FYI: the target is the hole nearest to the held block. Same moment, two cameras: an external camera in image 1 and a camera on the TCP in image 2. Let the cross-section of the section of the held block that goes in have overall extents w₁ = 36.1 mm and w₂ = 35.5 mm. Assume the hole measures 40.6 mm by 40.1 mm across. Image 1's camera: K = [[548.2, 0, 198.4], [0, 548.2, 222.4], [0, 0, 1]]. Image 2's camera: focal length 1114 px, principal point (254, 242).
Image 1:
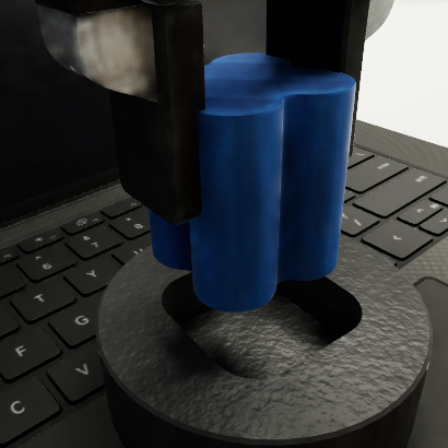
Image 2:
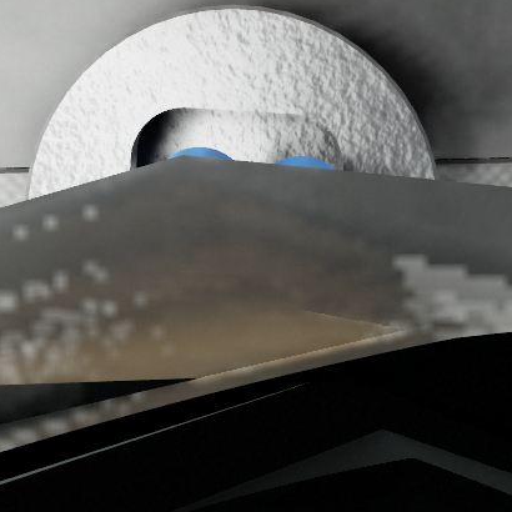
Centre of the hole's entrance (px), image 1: (258, 302)
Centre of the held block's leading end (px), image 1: (242, 254)
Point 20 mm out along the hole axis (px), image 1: (260, 233)
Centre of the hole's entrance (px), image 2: (233, 217)
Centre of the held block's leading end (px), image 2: (245, 250)
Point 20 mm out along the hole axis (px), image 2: (234, 237)
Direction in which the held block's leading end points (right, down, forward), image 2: [-0.01, -0.21, 0.98]
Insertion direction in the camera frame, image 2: [-0.02, -0.19, 0.98]
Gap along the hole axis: 13.3 mm
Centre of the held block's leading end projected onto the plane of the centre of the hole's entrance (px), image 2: (244, 236)
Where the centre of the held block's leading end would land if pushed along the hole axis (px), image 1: (242, 298)

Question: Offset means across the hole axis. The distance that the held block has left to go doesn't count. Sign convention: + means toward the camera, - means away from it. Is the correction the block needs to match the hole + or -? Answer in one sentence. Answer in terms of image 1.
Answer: The correction is +.

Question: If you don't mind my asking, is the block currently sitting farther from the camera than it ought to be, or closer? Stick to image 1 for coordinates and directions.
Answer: farther

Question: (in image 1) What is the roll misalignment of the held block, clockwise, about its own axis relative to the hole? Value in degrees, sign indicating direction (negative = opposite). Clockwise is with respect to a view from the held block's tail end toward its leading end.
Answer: 1.6

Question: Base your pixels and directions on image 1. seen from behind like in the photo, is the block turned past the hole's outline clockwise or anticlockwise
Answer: clockwise

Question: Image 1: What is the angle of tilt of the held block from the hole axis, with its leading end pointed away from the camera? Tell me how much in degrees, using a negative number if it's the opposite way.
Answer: -1.4
